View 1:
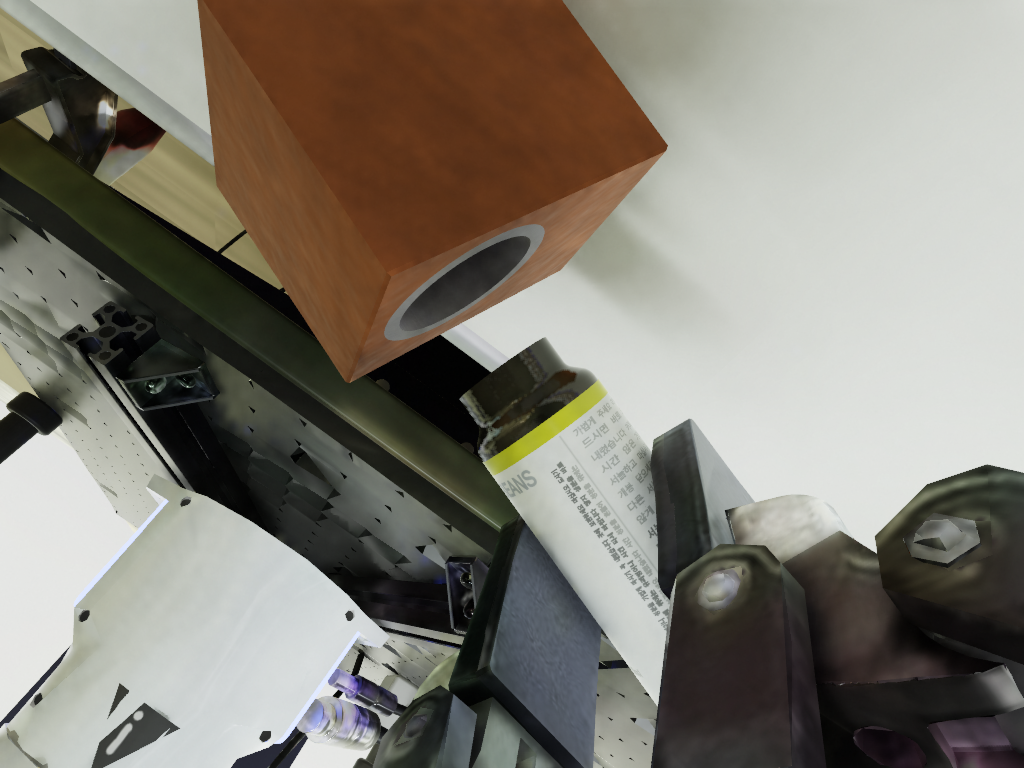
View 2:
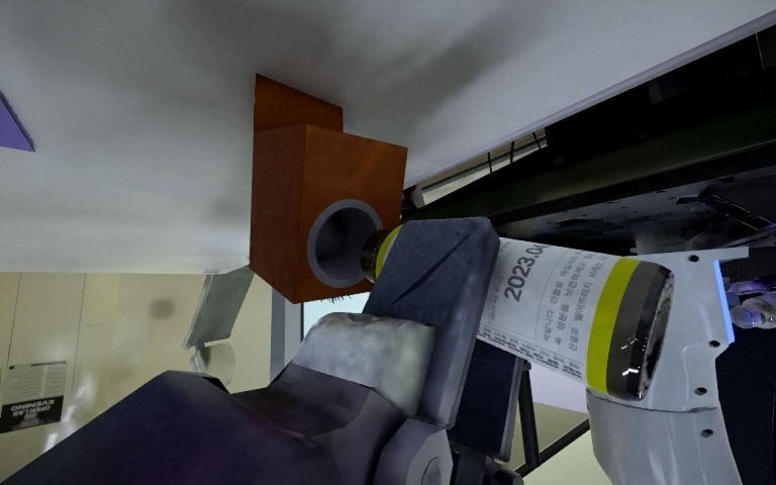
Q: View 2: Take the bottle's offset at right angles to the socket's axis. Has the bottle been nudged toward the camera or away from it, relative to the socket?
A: Away from it

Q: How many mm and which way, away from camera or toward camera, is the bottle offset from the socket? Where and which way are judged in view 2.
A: 4.0 mm away from the camera.

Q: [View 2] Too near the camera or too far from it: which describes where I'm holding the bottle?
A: Too far from it.

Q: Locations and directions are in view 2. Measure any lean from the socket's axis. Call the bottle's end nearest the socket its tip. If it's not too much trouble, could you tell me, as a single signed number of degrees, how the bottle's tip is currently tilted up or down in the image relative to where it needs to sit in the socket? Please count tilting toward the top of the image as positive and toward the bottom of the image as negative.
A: -3°

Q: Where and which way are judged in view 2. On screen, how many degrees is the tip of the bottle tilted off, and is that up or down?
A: 3°, down
